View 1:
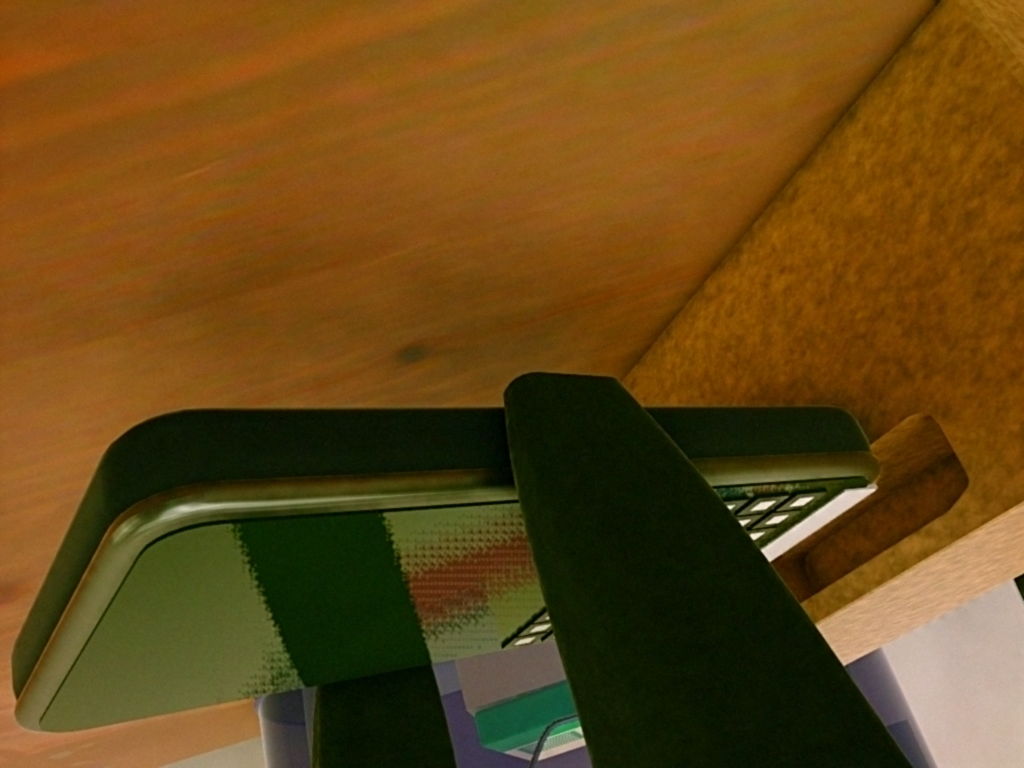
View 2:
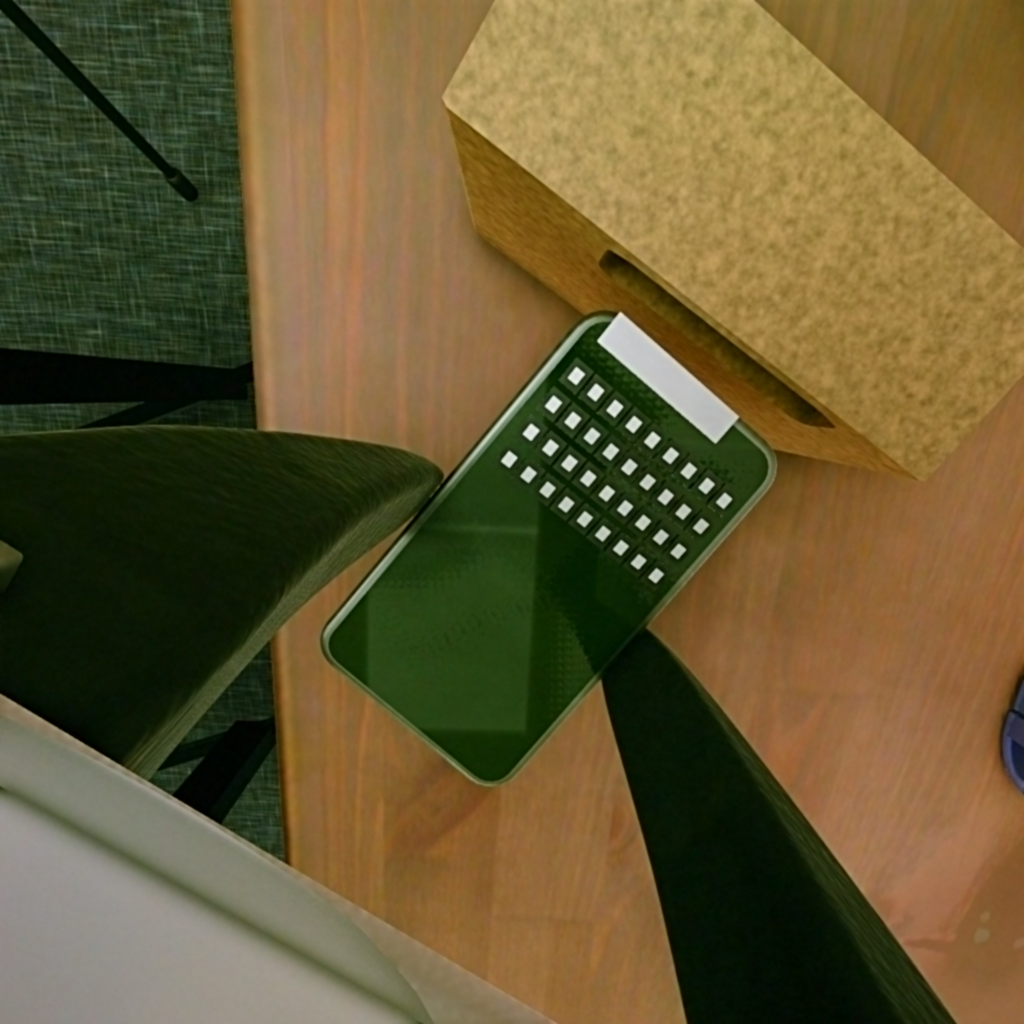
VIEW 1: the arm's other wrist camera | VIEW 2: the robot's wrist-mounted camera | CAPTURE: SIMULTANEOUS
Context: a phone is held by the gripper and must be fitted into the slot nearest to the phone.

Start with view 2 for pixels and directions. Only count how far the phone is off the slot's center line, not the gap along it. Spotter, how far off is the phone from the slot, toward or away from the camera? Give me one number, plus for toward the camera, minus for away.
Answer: -4 mm

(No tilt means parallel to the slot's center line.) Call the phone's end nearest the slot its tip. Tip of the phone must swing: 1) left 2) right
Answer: 1

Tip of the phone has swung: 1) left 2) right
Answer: 2

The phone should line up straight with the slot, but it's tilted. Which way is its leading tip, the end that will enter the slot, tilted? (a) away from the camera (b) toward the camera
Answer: a
